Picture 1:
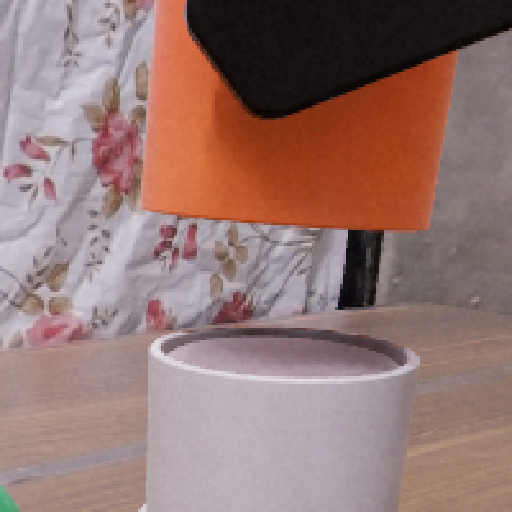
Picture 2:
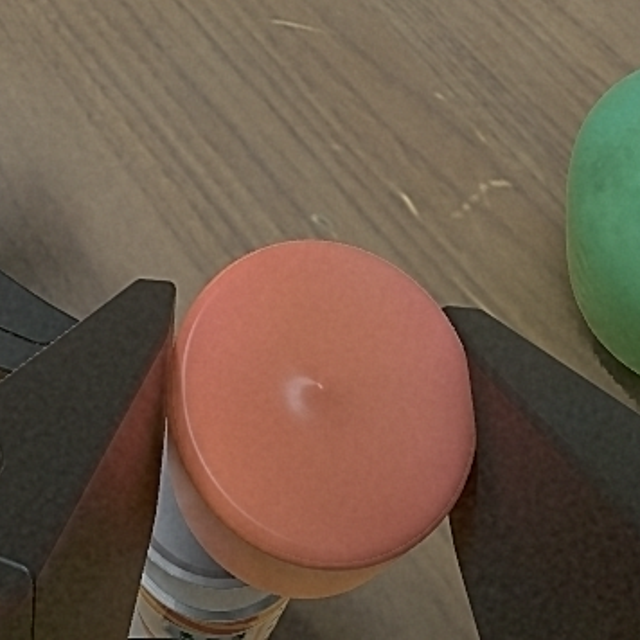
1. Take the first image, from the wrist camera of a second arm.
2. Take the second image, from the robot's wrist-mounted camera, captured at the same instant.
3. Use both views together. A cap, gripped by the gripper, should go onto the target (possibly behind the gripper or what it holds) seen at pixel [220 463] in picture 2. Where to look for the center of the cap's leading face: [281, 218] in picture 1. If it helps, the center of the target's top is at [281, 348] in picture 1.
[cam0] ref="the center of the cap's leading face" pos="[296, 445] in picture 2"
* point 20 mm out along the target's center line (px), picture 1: [301, 112]
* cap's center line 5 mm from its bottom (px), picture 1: [287, 163]
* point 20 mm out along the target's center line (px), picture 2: [225, 414]
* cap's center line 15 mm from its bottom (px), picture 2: [311, 412]
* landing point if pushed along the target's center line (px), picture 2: [287, 470]
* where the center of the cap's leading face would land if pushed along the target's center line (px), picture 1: [272, 333]
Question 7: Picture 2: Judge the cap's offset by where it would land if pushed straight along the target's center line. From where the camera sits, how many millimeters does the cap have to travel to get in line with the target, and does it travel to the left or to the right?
7.7 mm, to the left
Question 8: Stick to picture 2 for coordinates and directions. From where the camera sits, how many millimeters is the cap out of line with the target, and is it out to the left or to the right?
7.7 mm, to the right
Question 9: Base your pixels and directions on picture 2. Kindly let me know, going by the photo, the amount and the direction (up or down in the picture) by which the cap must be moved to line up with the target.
Up, 0.7 mm
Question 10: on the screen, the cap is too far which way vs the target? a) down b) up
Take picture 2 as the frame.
a
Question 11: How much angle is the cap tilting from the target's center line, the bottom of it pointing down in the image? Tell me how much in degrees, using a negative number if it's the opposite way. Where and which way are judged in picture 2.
-3
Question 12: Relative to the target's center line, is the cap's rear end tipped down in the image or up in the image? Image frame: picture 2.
down
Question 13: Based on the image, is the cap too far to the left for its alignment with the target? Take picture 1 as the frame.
Yes
